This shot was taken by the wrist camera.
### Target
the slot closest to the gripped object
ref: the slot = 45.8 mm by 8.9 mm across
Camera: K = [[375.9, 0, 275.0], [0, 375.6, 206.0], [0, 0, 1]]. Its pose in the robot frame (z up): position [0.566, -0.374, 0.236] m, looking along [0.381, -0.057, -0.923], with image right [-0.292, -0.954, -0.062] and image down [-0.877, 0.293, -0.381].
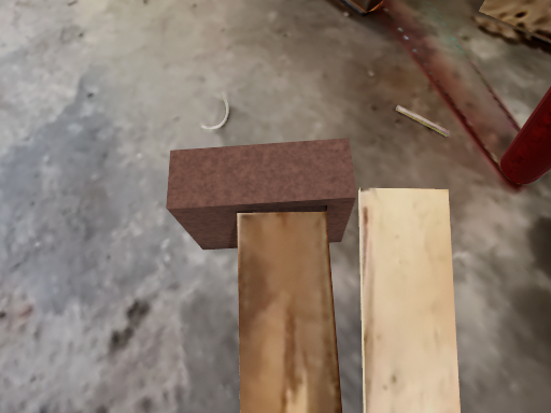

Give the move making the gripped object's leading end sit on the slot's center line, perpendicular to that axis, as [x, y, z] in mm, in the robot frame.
[0.0, 0.0, 2.0]
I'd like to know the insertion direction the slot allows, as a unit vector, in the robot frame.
[0.97, -0.25, 0.00]
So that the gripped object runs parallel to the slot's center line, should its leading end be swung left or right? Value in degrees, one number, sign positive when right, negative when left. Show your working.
Leading end at (281, 213)
50 mm back along its center line: (286, 315)
If it were straight, that would be at (287, 315)
The difference has a component of 0.7 px left
At about 2.19 px/mm, that's 0.7 / 2.19 = 0.3 mm
Its tail end leans asin(0.3 / 50) = 0° that way
Answer: 0
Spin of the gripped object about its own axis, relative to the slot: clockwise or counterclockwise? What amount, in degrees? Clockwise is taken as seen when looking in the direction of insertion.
Clockwise, 3 degrees
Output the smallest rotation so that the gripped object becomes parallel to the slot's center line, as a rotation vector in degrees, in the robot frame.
[0, 0, 0]
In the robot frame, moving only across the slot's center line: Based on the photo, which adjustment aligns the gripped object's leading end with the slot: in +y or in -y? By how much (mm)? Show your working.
Move right ≈ 0.0 mm, along [-0.25, -0.97, -0.03]
Move away from the camera ≈ -2.0 mm, along [0.01, 0.03, -1.00]
y: 0.0 × -0.97 + -2.0 × 0.03 = -0.1 mm
Answer: -y, 0.1 mm
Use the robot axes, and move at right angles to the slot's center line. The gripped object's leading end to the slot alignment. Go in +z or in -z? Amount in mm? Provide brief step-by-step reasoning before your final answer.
Move right ≈ 0.0 mm, along [-0.25, -0.97, -0.03]
Move away from the camera ≈ -2.0 mm, along [0.01, 0.03, -1.00]
z: 0.0 × -0.03 + -2.0 × -1.0 = 2.0 mm
Answer: +z, 2.0 mm
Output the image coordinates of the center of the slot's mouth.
(281, 211)
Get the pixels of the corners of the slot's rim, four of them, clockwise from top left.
(235, 210), (327, 205), (326, 211), (237, 217)
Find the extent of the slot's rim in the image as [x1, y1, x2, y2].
[235, 205, 327, 217]
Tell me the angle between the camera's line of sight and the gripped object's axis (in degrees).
69 degrees
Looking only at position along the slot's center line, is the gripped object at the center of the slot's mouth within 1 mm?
Yes
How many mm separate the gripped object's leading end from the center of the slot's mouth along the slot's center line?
0.6 mm
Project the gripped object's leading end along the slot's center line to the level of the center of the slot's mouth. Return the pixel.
(281, 212)
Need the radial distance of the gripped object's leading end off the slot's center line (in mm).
2.0 mm
